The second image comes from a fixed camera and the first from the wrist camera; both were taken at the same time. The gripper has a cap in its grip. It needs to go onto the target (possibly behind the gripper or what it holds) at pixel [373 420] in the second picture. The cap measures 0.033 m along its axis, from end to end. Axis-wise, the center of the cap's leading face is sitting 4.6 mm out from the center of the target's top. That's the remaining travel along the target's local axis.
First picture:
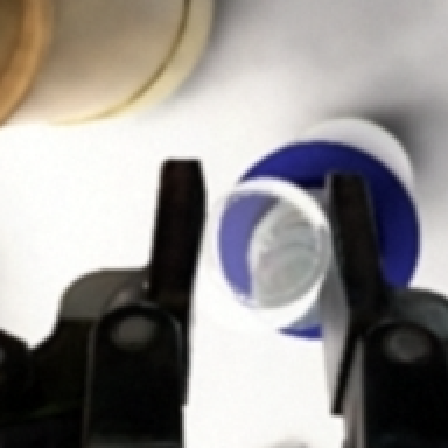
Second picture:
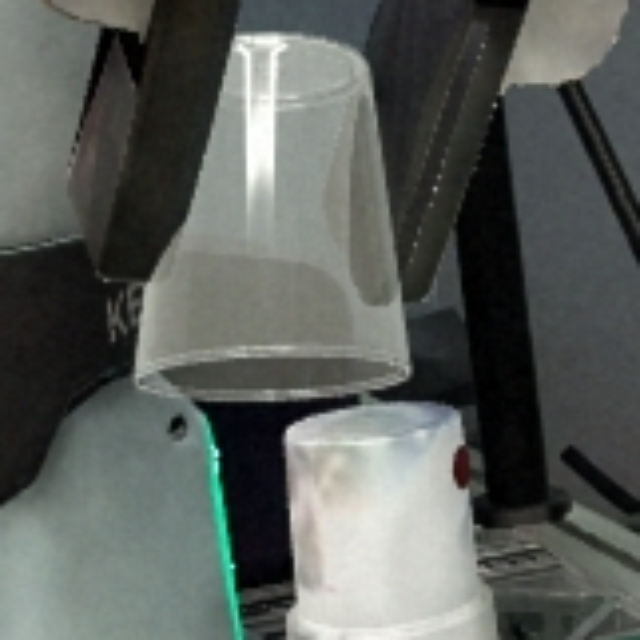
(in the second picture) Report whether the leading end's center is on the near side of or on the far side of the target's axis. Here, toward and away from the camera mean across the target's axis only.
far side
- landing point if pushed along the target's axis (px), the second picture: (278, 426)

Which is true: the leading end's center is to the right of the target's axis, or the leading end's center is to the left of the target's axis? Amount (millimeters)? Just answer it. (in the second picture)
left, 9.3 mm

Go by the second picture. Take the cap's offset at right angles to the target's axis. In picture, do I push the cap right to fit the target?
Yes
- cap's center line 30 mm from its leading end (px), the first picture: (264, 244)
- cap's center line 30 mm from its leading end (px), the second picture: (271, 93)
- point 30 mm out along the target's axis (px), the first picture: (277, 327)
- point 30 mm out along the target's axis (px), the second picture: (345, 116)

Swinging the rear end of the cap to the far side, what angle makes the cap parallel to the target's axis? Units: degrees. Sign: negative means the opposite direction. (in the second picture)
-19
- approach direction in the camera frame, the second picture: [0.09, 1.00, 0.03]
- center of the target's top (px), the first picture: (295, 287)
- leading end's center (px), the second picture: (274, 379)
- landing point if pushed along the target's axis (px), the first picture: (257, 255)
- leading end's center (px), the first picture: (254, 260)
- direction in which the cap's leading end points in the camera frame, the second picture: [0.06, 0.95, -0.31]

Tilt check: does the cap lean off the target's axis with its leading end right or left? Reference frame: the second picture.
left
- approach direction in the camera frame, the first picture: [0.11, -0.05, 0.99]

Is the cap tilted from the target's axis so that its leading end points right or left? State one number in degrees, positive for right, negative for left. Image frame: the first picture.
-11
